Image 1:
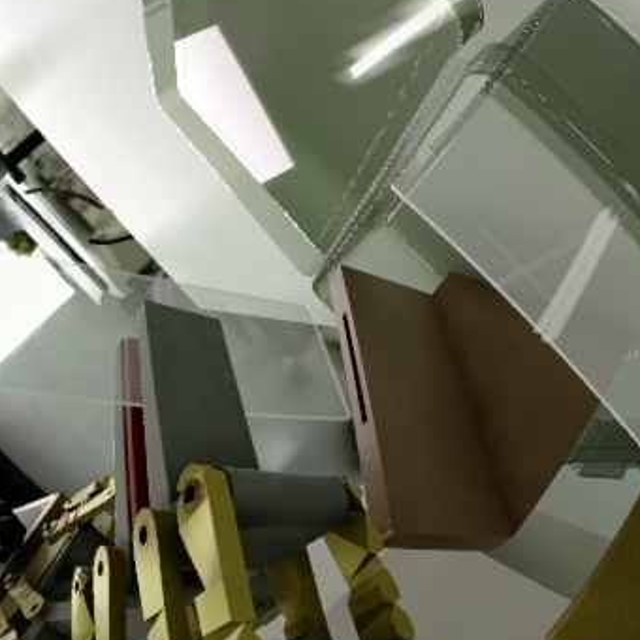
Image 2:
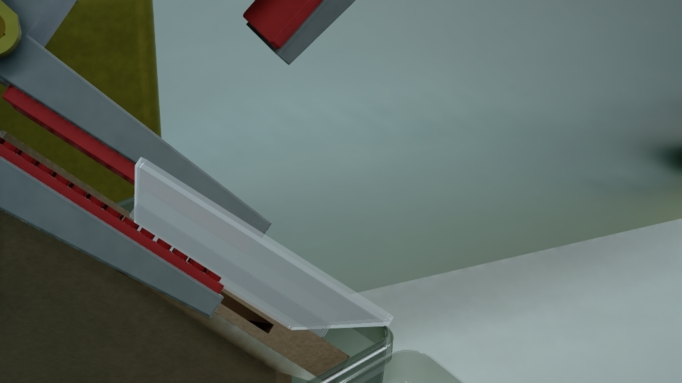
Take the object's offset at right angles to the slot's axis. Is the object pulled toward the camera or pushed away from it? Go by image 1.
pushed

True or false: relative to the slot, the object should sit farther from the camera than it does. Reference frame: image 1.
False

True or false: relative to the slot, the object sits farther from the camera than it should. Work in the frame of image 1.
True

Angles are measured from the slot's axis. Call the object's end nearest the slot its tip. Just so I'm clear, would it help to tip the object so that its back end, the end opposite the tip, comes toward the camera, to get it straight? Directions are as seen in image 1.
No

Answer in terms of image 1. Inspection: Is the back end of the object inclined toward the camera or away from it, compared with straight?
The back end is inclined 12° toward the camera.

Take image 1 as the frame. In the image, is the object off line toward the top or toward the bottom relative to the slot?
Toward the bottom

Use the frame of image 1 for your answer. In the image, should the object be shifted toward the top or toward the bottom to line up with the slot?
Toward the top

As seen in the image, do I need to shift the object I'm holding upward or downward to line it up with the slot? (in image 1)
upward

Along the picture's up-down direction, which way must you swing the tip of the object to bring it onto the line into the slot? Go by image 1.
Downward

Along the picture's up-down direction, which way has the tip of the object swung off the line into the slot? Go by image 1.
Upward

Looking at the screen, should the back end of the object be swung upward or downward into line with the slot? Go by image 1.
upward
